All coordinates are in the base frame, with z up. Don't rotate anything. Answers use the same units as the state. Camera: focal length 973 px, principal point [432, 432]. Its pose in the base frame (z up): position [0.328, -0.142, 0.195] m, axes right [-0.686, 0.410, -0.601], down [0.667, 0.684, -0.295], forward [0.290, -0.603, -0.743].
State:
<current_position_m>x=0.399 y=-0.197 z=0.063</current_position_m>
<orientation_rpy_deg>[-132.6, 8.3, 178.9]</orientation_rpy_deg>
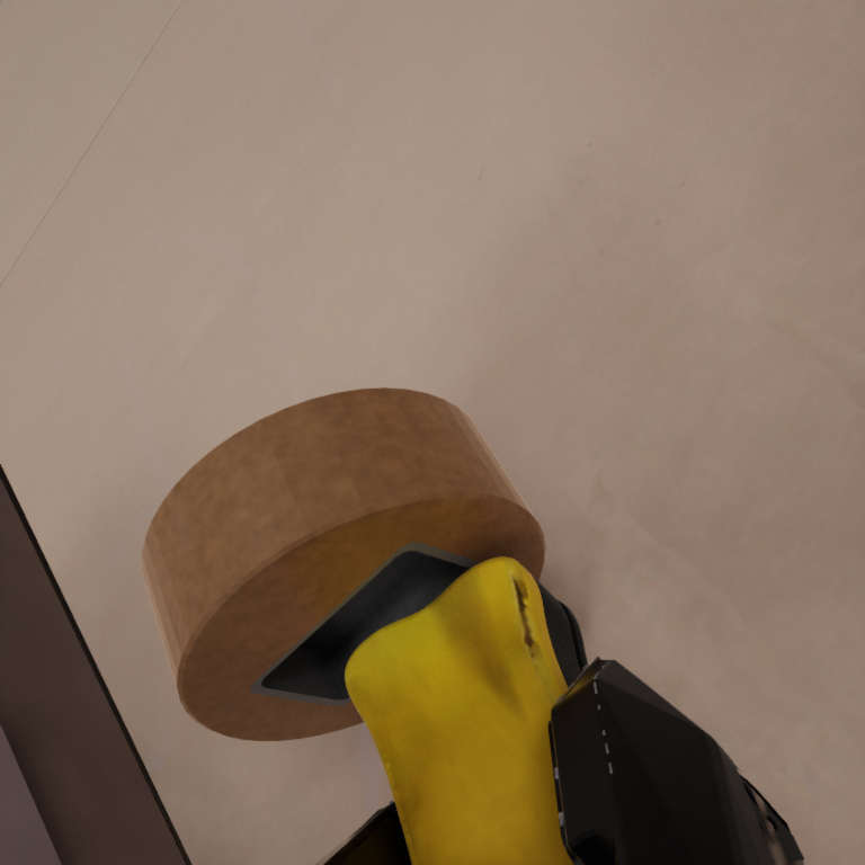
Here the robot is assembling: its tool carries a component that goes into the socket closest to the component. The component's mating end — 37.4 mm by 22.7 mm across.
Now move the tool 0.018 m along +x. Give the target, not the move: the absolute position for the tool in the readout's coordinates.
x=0.417 y=-0.197 z=0.063
